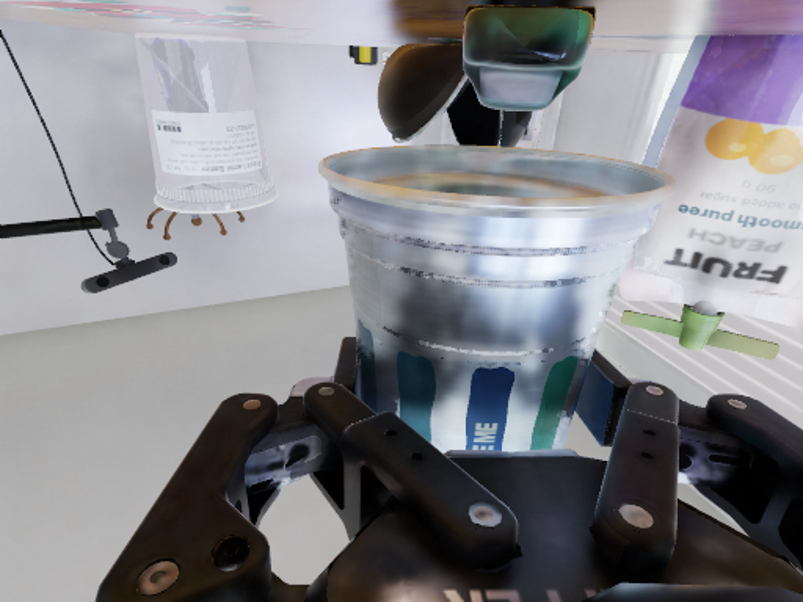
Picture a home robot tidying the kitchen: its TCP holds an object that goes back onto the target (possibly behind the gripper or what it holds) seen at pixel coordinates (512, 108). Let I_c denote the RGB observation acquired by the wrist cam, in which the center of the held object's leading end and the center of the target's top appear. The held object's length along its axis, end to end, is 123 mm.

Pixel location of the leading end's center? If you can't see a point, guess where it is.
(487, 162)
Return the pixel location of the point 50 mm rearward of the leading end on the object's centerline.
(470, 316)
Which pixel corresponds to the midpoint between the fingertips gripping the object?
(457, 351)
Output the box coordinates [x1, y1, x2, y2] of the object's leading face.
[318, 143, 678, 199]
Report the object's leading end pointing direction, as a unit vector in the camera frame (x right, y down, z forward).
[0.03, -0.90, -0.43]
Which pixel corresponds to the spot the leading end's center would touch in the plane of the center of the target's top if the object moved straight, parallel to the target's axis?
(494, 107)
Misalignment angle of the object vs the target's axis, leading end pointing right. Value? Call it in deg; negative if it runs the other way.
-1
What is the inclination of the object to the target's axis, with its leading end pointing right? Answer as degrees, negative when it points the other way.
-1
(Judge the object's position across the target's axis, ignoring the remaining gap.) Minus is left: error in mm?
-5.0 mm
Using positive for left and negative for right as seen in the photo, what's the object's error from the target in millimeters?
+5.0 mm
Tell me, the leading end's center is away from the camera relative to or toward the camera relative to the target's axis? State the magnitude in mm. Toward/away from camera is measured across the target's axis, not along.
Unclear from this view: somewhere between 15.0 mm toward and 4.0 mm away. A closer look or another angle would help.
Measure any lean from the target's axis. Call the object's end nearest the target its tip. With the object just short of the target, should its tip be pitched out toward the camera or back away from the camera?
Out toward the camera
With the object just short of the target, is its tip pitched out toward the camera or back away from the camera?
Back away from the camera
